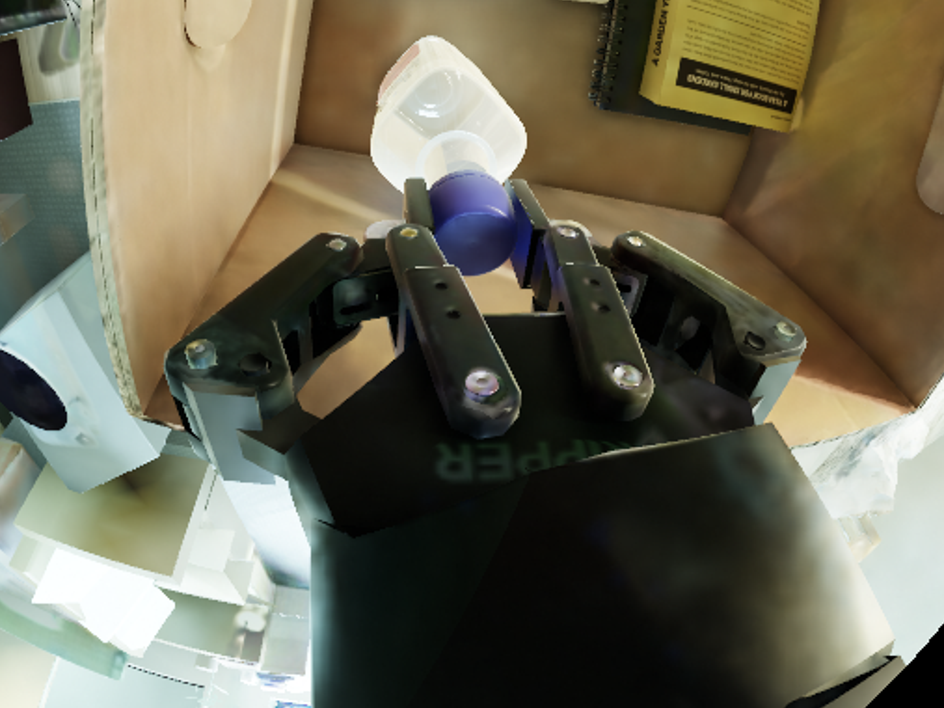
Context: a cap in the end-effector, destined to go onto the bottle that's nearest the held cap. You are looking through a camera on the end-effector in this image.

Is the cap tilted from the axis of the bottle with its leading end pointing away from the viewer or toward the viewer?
Toward
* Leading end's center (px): (464, 204)
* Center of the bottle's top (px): (461, 189)
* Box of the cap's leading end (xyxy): [422, 167, 506, 238]
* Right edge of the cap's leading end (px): (506, 194)
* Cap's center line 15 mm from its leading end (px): (470, 231)
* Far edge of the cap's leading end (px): (473, 236)
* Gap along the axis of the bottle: 13.9 mm
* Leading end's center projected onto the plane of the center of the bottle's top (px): (460, 188)
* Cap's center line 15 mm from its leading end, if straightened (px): (470, 225)
